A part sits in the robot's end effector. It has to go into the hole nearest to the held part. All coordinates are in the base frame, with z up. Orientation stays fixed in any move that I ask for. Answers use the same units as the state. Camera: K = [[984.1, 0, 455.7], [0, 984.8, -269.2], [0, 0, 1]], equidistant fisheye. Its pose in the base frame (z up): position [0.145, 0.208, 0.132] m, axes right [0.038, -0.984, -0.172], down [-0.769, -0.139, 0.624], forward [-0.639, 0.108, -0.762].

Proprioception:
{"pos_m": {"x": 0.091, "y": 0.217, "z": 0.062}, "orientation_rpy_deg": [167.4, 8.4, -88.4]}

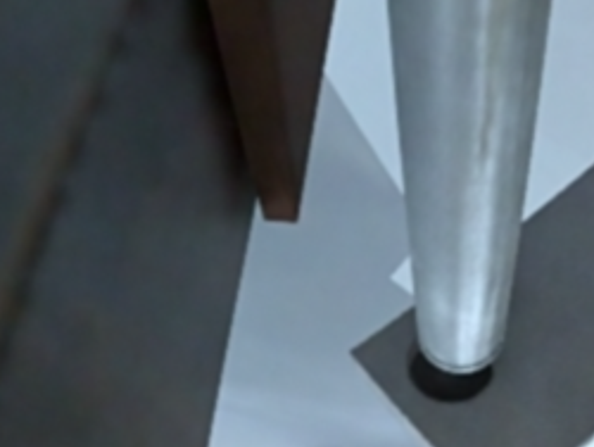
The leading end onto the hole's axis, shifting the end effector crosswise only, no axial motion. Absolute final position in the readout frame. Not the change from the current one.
{"x": 0.091, "y": 0.219, "z": 0.064}
